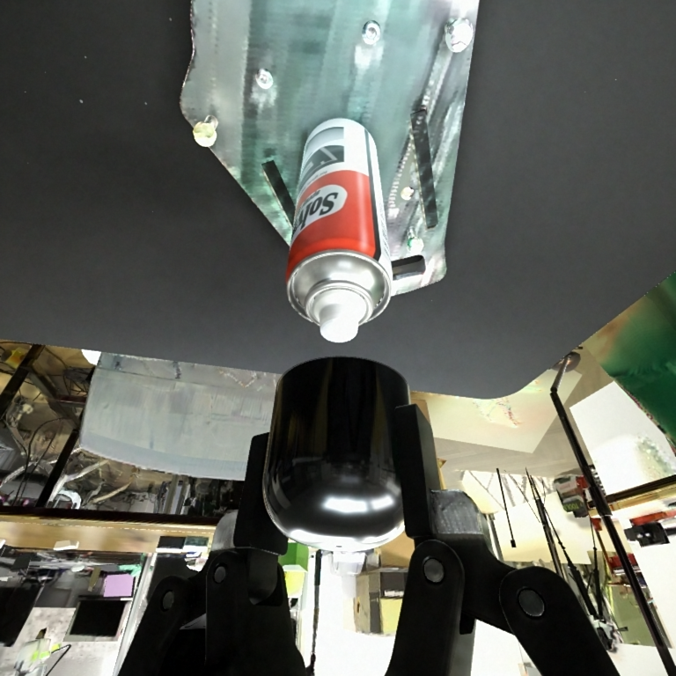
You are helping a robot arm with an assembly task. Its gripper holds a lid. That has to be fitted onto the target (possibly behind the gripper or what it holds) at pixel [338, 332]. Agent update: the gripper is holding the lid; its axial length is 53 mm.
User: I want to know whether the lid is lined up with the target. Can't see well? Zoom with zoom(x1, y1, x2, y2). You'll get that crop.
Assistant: zoom(200, 260, 520, 580)
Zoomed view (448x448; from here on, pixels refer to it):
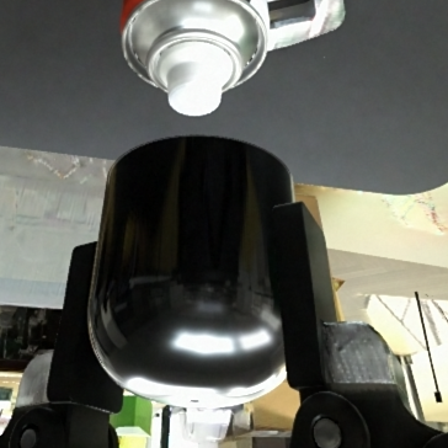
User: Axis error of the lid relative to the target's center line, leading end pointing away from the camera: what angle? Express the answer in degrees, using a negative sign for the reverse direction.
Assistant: 1
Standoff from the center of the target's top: 28 mm
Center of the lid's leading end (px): [199, 188]
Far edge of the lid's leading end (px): [199, 229]
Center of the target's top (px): [194, 101]
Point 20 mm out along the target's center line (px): [193, 155]
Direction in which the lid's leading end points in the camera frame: [0.03, -0.77, 0.63]
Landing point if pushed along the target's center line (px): [199, 110]
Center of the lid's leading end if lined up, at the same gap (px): [193, 180]
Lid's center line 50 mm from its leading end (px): [195, 387]
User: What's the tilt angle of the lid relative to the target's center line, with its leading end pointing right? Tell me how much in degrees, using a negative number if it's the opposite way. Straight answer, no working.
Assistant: 1
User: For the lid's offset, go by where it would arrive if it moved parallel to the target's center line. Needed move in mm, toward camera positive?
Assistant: 5 mm
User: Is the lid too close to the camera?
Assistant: No.
